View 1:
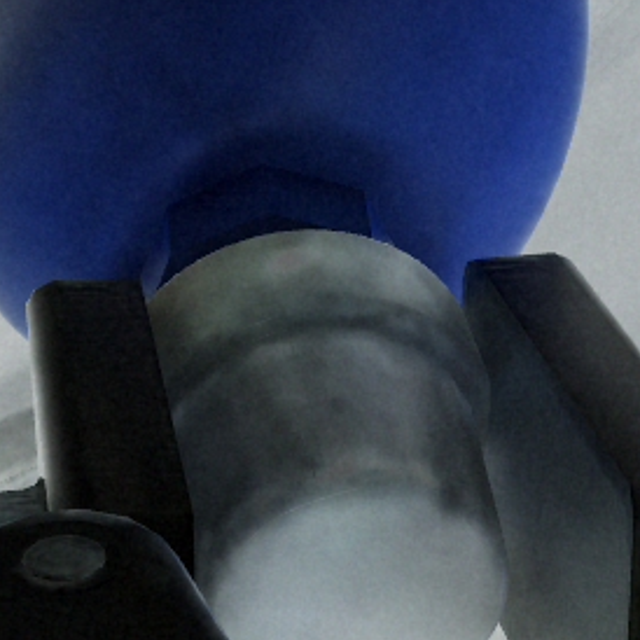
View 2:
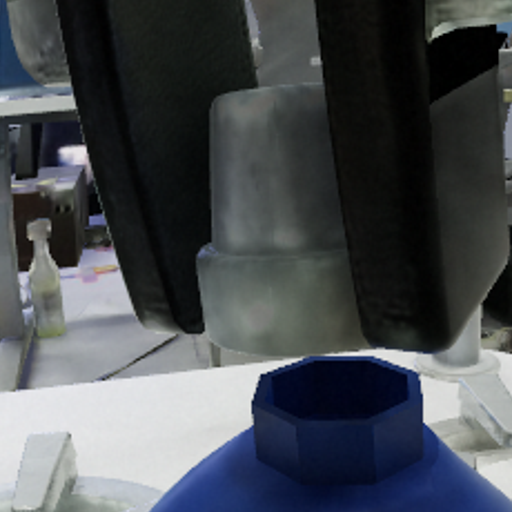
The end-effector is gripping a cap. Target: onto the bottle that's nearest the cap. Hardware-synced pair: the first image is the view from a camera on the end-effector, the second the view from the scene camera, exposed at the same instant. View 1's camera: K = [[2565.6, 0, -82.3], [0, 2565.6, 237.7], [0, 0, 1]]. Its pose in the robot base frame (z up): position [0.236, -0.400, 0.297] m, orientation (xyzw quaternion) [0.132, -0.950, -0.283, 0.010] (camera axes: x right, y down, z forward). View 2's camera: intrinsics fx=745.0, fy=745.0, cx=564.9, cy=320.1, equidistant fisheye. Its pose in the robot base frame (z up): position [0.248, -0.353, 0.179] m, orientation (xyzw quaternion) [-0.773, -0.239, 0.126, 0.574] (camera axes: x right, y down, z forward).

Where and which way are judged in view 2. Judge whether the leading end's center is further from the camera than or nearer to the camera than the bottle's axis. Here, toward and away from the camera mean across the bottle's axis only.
nearer

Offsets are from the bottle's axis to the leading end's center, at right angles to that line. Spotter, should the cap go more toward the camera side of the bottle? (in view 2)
No

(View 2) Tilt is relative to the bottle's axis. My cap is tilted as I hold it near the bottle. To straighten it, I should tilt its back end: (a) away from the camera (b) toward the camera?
b

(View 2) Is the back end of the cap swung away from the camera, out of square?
Yes

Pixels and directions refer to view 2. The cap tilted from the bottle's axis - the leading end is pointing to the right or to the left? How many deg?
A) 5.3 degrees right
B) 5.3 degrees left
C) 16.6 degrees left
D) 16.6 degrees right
A

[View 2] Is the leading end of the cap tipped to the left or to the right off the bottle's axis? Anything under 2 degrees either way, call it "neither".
right
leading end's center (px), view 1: (291,377)
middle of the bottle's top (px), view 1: (276,331)
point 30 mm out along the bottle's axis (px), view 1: (306,611)
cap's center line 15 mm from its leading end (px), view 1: (331,514)
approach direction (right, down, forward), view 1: [0.06, -0.54, 0.84]
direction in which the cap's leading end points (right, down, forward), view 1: [-0.05, -0.53, 0.85]
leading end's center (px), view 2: (323,320)
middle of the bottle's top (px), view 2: (338,386)
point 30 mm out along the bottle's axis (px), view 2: (338,102)
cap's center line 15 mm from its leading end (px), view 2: (309,174)
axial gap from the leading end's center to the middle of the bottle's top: 0.008 m
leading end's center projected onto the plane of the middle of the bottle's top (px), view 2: (326,391)
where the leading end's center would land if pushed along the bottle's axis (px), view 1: (283,310)
